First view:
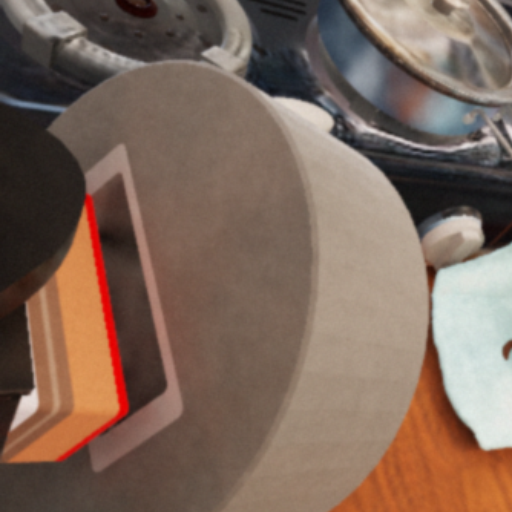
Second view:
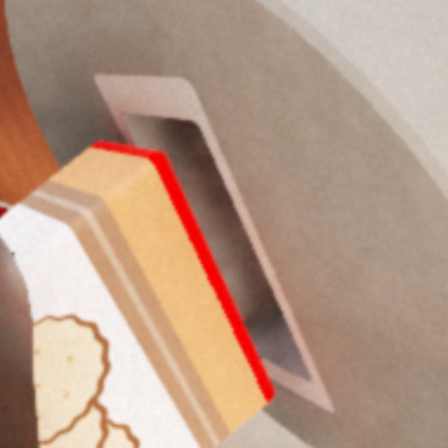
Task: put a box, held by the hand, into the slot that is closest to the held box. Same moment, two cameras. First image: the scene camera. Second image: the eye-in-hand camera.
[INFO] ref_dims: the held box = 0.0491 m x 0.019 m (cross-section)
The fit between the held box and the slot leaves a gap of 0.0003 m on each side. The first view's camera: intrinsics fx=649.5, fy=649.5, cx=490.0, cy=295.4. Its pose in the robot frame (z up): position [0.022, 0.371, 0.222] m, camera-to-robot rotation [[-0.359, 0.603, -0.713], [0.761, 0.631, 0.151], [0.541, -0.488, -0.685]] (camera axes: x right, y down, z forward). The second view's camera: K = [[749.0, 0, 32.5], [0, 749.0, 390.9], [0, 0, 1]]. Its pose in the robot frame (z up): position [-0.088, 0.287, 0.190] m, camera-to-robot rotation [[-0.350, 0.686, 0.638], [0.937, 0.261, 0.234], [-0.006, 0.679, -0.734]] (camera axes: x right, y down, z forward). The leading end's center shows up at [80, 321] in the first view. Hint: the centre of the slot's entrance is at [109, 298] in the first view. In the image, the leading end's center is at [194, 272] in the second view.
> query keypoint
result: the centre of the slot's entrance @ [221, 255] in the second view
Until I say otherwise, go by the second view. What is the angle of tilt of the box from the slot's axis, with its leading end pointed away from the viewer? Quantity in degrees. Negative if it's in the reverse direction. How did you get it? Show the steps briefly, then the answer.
If it were straight, the box would be seen about 72° from end-on
It's seen about 71° from end-on
Its back end leans 72 - 71 = 1° toward the viewer, so its leading end points away from the viewer
Final answer: +1
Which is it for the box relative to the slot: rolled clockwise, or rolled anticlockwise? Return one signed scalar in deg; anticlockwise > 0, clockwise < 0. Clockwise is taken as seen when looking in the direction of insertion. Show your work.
Across its leading end, its midline runs from [129, 138] to [246, 377]
Matched to the slot, that would run from [131, 139] to [244, 376]
So it's rolled about 1° anticlockwise
Final answer: +1
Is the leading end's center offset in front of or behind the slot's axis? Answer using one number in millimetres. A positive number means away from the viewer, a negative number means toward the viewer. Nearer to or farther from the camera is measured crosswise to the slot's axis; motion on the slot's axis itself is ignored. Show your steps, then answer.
The second view: leading end at [194, 272], slot at [221, 255]
The first view: leading end at [80, 321], slot at [109, 298]
Let g be the gap along the axis, d the offset away from the second view's camera, and s the offset downward in the second view
s ≈ -0.8 mm
In the second view it looks 4.6 mm out along the axis: 0.94 g + 0.34 d = 4.6
In the first view it looks 5.2 mm across the axis (down is positive): 0.95 d + 0.31 s = 5.2
Solving: g = 2.8 mm, d = 5.7 mm
Final answer: +5.7
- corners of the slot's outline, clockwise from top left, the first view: [58, 218], [121, 170], [169, 394], [96, 438]
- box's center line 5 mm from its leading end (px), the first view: [54, 317]
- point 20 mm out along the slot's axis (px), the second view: [119, 343]
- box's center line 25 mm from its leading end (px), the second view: [70, 373]
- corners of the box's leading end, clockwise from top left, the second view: [97, 130], [168, 148], [283, 400], [213, 356]
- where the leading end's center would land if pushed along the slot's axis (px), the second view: [208, 260]
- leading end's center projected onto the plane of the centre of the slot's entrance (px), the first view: [94, 323]
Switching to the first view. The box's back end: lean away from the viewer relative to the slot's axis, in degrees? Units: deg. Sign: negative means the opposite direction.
+1
